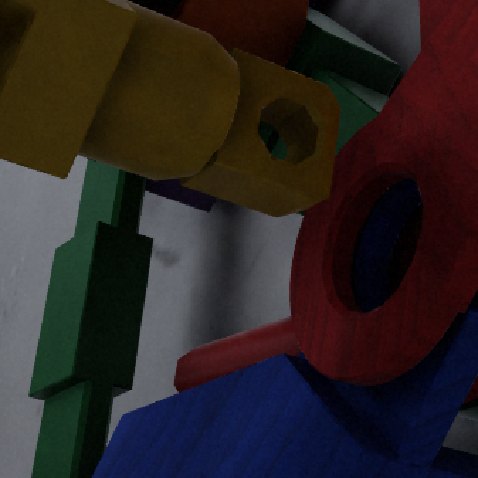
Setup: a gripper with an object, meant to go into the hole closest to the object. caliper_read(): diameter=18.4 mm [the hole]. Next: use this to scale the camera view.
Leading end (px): [323, 159]
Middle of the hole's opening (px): [370, 238]
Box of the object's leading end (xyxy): [300, 100, 346, 218]
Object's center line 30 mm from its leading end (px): [95, 74]
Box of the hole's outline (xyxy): [325, 166, 419, 313]
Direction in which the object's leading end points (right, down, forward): [0.81, 0.33, 0.48]
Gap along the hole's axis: 0.98 cm
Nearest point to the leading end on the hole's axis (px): [306, 215]
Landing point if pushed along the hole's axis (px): [386, 183]
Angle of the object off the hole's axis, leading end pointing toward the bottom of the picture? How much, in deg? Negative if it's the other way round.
-1
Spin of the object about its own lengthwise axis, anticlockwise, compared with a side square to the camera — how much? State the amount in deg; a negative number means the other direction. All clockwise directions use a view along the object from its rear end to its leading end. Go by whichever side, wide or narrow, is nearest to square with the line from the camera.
27
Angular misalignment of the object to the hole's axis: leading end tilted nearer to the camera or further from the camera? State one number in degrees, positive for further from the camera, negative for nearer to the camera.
-4
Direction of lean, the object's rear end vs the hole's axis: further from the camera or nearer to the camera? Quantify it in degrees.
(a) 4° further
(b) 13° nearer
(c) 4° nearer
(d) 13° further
a
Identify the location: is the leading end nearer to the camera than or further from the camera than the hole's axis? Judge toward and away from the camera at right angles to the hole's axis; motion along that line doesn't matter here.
Further
